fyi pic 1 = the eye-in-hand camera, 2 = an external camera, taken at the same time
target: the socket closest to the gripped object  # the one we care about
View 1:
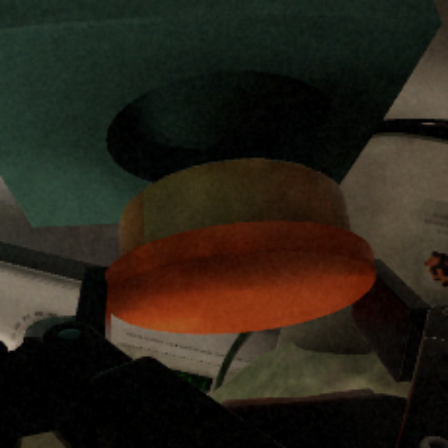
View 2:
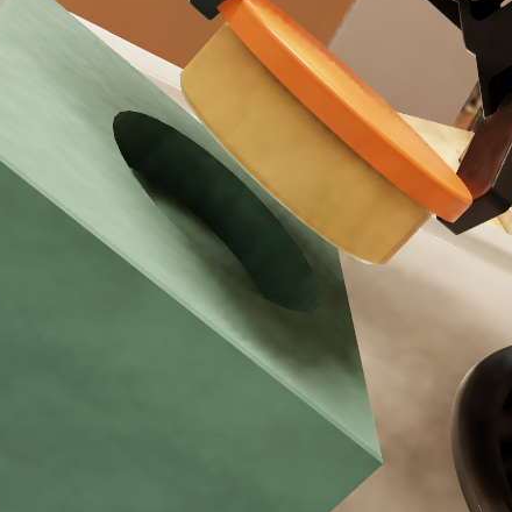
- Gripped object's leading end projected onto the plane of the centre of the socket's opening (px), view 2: (224, 228)
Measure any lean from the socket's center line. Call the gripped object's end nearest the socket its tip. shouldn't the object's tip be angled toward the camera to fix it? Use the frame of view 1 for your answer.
yes
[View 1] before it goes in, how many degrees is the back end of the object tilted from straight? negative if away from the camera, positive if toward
+4°
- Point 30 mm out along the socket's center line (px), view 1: (234, 235)
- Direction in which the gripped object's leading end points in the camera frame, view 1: [-0.01, -0.90, 0.43]
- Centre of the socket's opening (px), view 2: (219, 208)
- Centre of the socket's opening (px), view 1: (224, 140)
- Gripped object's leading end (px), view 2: (279, 171)
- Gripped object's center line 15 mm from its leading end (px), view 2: (321, 127)
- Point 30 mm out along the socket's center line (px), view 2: (299, 125)
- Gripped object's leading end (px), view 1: (233, 215)
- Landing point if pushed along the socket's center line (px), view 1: (226, 155)
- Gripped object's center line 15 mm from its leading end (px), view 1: (237, 261)
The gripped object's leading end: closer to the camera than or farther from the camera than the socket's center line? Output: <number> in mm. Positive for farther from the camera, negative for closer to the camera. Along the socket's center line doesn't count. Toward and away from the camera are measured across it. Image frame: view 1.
10.0
